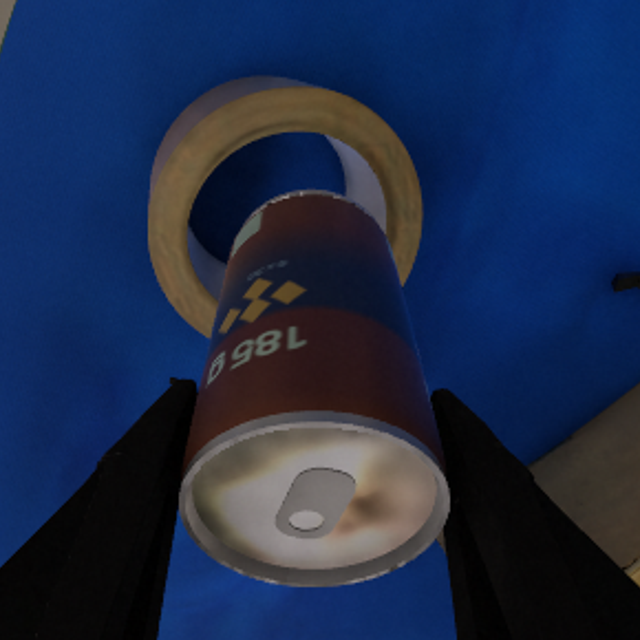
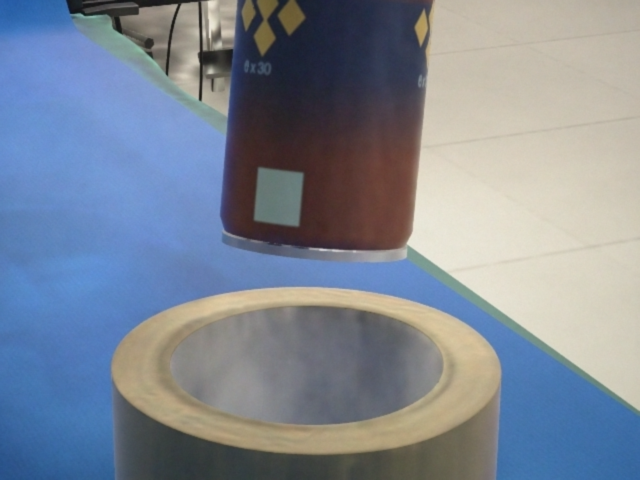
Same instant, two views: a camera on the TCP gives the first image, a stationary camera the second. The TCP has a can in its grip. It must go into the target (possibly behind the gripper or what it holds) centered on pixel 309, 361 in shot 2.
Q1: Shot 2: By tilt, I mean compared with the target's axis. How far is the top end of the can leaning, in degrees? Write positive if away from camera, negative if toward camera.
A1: +15°

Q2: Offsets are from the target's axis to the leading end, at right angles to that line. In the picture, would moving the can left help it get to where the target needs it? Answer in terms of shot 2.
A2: Yes

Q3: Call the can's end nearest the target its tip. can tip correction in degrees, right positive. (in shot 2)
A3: 4

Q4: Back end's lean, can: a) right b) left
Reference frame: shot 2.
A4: a
